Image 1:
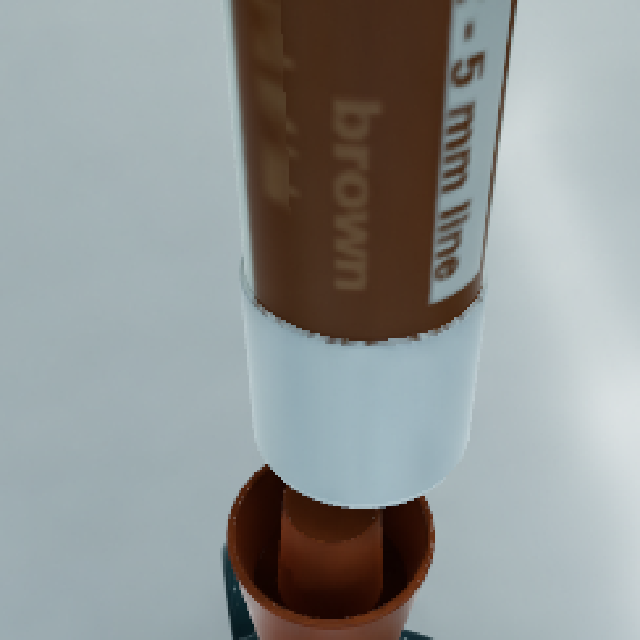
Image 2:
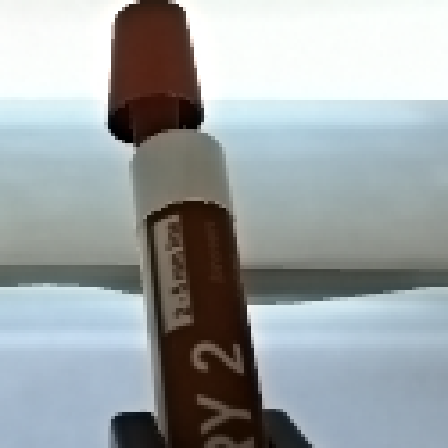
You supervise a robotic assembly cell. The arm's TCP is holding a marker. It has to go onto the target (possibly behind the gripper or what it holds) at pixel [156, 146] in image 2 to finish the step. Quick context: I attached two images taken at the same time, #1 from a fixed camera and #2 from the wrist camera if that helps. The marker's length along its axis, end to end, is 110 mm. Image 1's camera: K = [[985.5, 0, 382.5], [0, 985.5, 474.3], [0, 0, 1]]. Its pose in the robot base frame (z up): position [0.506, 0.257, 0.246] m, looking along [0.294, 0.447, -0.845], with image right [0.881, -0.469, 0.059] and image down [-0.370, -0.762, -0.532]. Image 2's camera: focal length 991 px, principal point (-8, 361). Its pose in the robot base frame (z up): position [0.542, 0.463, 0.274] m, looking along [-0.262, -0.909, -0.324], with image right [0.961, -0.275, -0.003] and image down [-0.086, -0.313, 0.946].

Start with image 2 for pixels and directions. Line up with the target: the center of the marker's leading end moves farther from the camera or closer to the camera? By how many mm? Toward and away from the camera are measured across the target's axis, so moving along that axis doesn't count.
2.4 mm farther

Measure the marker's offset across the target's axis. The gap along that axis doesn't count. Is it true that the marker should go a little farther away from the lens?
Yes

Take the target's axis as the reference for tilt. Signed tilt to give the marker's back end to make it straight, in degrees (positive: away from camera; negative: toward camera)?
+11°

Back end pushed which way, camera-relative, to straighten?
Away from the camera.

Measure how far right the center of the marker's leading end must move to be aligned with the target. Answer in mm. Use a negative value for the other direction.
-3.5

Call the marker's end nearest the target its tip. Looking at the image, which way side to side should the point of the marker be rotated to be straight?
Right

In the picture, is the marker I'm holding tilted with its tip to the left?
Yes
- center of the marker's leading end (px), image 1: (361, 433)
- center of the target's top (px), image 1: (332, 498)
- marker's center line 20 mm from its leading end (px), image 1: (366, 225)
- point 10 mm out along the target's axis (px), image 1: (334, 432)
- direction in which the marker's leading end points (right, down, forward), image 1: [-0.03, 0.68, 0.73]
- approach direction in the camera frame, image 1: [-0.06, 0.53, 0.84]
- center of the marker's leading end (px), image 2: (176, 159)
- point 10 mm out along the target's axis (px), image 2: (159, 192)
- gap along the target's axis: 4.7 mm
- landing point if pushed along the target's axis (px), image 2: (174, 137)
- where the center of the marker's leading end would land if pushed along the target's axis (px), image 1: (359, 464)
